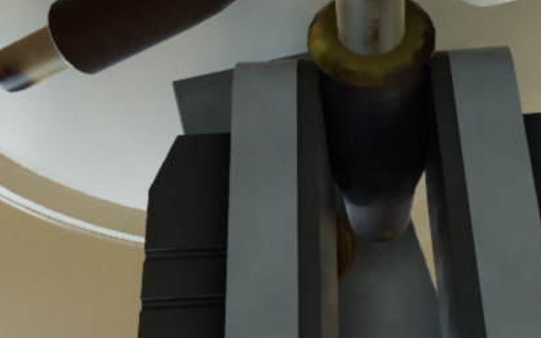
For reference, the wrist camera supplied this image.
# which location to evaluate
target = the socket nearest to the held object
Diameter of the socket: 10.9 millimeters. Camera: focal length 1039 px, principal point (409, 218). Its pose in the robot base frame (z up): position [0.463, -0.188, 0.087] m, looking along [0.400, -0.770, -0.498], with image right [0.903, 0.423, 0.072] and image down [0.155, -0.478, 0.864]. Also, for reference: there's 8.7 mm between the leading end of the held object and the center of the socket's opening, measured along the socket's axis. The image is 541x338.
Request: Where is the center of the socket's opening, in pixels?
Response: (301, 249)
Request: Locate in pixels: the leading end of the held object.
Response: (379, 219)
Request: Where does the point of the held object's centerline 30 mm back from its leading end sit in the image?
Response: (370, 18)
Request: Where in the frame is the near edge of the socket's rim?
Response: (304, 294)
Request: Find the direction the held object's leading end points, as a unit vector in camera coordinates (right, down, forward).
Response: [0.00, 0.53, 0.85]
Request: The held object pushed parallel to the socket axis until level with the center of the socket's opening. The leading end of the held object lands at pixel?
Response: (380, 258)
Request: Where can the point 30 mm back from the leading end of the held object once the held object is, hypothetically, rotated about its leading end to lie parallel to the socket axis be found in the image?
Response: (378, 27)
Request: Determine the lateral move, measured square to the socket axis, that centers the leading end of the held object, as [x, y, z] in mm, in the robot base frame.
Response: [-7.9, -3.5, -1.7]
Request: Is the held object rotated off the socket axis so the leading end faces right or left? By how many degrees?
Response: right, 1 deg
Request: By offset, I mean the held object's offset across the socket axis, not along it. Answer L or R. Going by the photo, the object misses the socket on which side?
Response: R
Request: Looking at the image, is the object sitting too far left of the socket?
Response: No
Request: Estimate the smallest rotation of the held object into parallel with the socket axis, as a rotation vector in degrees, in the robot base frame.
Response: [2, 1, -1]
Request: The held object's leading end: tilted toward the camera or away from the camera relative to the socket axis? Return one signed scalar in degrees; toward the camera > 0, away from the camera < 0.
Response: 2
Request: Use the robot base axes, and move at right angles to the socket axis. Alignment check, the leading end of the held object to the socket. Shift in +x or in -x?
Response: -x
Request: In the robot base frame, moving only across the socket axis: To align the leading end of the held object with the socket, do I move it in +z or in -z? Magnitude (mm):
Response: -z, 1.7 mm
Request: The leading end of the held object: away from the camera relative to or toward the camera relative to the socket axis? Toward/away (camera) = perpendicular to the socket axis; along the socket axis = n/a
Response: toward
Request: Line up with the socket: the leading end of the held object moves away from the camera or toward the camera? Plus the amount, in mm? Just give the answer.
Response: away, 1.9 mm
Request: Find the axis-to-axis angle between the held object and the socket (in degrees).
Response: 2 deg
